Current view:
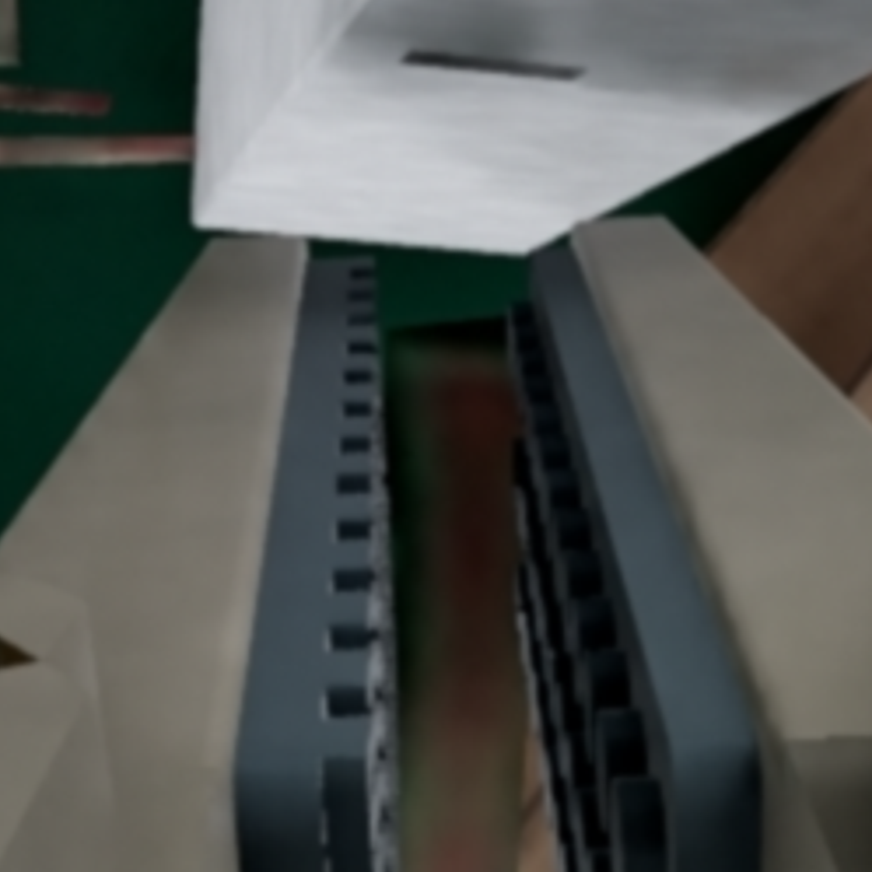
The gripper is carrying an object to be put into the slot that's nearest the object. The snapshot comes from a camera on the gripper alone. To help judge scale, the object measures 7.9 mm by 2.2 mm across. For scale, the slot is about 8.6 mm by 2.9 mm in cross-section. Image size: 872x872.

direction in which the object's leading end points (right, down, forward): [0.05, -1.00, 0.03]
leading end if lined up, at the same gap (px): x=480, y=310
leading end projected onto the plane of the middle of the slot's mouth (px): x=484, y=65
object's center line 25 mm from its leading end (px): x=442, y=837
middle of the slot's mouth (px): x=493, y=66
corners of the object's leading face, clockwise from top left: x=387, y=300, x=555, y=309, x=552, y=319, x=388, y=310
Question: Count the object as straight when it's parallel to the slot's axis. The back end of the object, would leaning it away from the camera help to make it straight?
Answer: Yes
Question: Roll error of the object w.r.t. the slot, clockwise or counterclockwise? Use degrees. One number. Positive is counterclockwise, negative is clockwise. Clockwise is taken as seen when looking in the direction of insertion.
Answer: 12
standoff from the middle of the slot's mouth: 11.4 mm
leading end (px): x=470, y=309
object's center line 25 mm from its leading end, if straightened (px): x=442, y=834
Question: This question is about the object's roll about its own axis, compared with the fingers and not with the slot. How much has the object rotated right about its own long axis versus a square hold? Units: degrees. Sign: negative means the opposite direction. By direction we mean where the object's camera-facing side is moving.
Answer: 1
